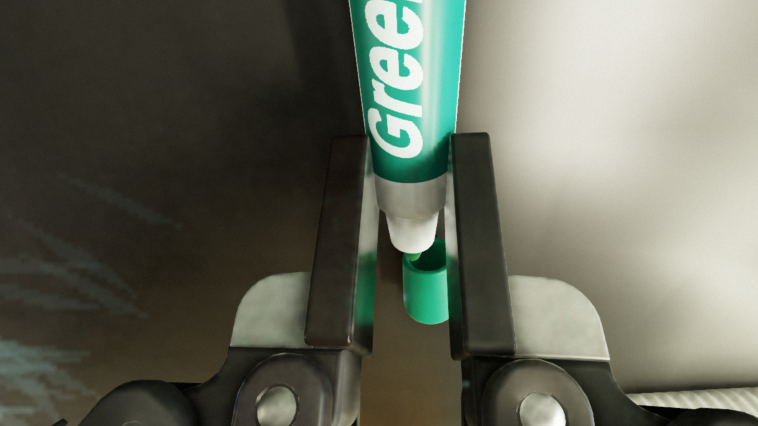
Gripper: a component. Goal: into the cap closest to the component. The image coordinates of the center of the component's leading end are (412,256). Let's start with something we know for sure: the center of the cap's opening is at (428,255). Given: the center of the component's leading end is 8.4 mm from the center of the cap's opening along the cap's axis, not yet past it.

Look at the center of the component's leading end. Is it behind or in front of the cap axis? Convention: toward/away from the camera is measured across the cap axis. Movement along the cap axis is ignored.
In front
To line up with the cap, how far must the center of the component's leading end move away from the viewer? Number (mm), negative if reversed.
+8
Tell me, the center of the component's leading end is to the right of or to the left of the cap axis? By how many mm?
Left, 5 mm
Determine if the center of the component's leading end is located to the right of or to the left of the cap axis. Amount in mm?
Left, 5 mm
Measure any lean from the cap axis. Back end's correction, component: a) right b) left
b
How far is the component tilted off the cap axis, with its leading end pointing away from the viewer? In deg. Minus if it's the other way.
+4
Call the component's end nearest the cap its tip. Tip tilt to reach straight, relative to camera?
4° toward the camera.
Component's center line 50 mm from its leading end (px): (408,61)
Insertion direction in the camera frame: [0.18, 0.78, 0.60]
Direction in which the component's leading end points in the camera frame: [0.08, 0.75, 0.66]
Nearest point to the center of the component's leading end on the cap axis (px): (426,234)
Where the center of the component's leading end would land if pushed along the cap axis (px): (416,277)
